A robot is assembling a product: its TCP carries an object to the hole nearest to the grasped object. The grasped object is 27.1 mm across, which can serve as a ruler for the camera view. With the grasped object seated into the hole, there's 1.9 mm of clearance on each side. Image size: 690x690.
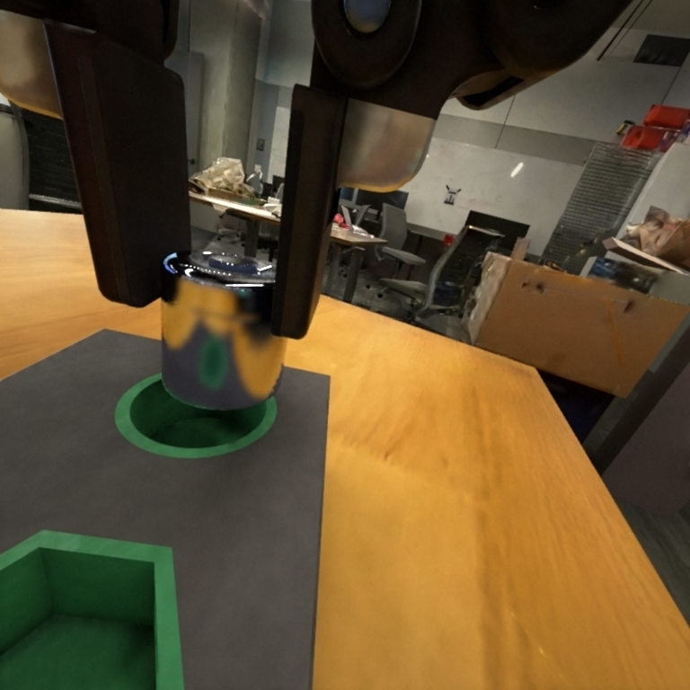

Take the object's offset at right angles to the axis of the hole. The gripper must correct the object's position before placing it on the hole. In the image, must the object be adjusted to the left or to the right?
To the left

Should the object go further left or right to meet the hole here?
left
